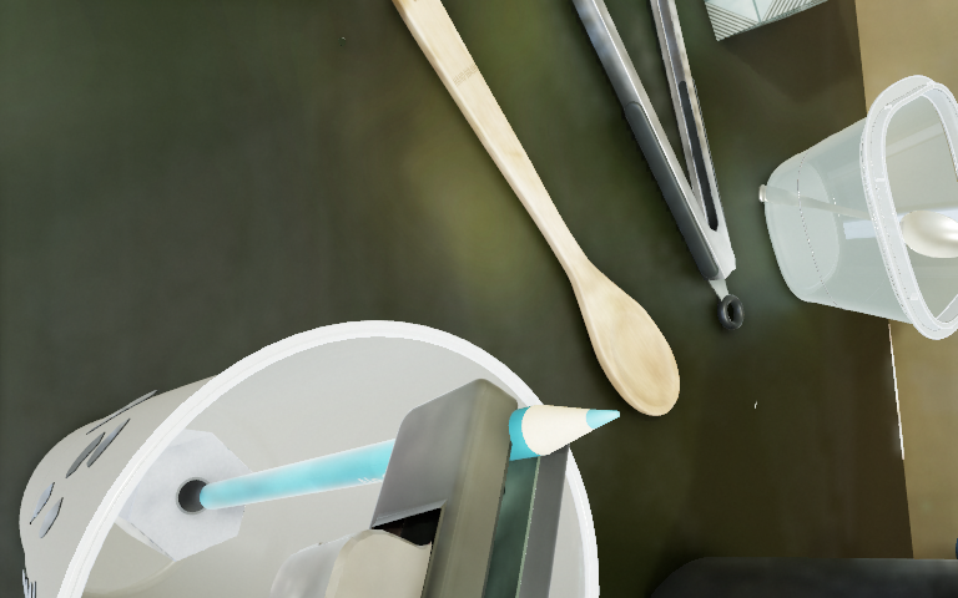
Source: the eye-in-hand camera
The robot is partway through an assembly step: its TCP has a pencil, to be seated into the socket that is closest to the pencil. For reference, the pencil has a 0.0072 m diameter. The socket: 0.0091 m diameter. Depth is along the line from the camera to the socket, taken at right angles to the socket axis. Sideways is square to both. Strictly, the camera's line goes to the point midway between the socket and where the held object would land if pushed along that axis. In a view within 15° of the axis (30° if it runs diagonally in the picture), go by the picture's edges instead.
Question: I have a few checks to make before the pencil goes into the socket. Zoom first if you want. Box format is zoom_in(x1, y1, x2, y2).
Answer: zoom_in(170, 420, 300, 550)
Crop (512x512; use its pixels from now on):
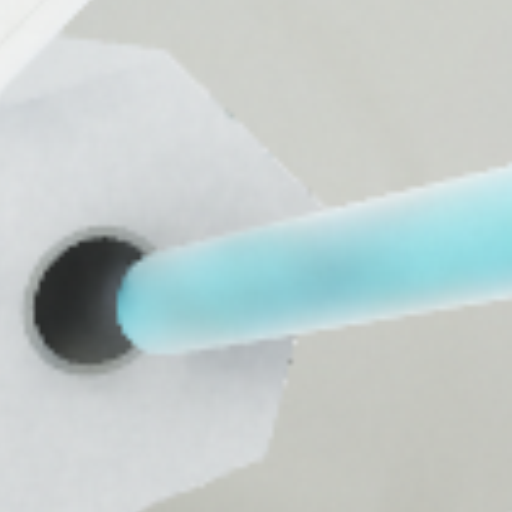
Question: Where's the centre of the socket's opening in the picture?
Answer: (97, 300)
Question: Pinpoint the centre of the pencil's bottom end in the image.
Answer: (162, 303)
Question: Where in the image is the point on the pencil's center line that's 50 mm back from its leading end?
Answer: (453, 243)
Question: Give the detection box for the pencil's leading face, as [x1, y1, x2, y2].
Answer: [111, 251, 212, 355]
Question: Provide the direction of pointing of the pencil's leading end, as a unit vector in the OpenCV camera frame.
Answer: [-0.61, 0.27, 0.75]
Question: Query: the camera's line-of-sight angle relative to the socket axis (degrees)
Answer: 19.0°
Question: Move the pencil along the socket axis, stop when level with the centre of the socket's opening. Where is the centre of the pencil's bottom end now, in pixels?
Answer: (121, 289)
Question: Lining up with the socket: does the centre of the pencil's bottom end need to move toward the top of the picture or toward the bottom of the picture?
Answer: down
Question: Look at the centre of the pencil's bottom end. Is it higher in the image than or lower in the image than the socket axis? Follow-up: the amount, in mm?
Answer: higher, 1 mm
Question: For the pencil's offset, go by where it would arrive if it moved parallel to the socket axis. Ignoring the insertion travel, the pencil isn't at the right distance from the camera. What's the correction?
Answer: Bring it closer to the camera.
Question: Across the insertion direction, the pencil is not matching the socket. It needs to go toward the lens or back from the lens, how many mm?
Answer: Toward the lens, 1 mm.
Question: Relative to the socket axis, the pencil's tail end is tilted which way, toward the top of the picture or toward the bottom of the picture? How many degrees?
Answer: up, 9.3°
